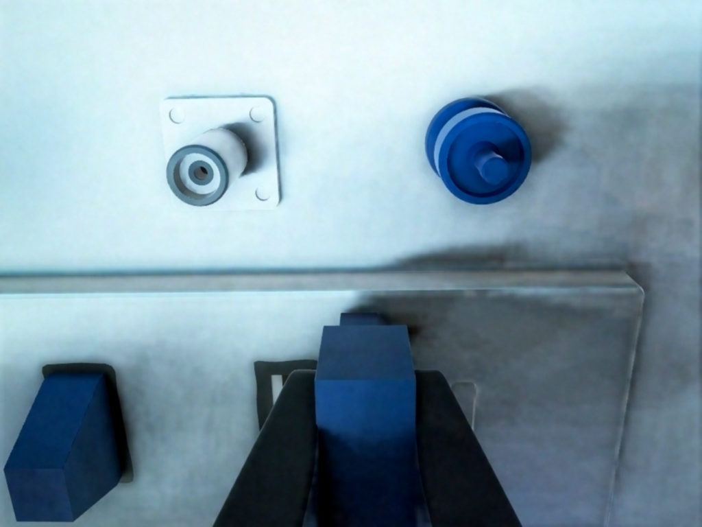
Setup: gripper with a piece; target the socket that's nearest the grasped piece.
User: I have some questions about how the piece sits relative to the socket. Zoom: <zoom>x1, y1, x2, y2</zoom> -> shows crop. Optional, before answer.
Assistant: <zoom>180, 110, 570, 500</zoom>
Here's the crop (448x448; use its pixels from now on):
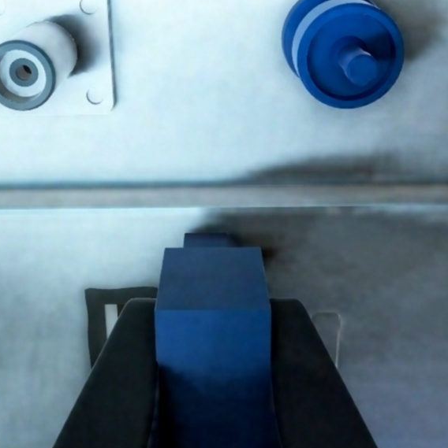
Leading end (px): [213, 287]
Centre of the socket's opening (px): [141, 358]
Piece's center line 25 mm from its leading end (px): [213, 391]
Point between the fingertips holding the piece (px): [203, 319]
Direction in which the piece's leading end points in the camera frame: [0.02, -0.29, 0.96]
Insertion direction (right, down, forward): [0.02, -0.35, 0.94]
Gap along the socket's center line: 1.4 mm
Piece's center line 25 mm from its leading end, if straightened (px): [214, 404]
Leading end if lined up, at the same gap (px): [140, 363]
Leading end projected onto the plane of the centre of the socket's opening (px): [213, 283]
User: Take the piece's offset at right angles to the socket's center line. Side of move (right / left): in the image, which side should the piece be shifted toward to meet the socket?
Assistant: Left
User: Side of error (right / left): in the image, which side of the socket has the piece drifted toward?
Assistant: Right
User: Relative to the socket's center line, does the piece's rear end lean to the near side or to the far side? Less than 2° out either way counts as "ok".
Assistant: Near side
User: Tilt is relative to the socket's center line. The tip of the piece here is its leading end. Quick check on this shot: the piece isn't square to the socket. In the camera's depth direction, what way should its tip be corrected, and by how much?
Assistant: Toward the camera, 4°
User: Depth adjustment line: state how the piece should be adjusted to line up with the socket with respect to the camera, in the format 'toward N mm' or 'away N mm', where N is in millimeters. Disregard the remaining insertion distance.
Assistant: away 13.6 mm
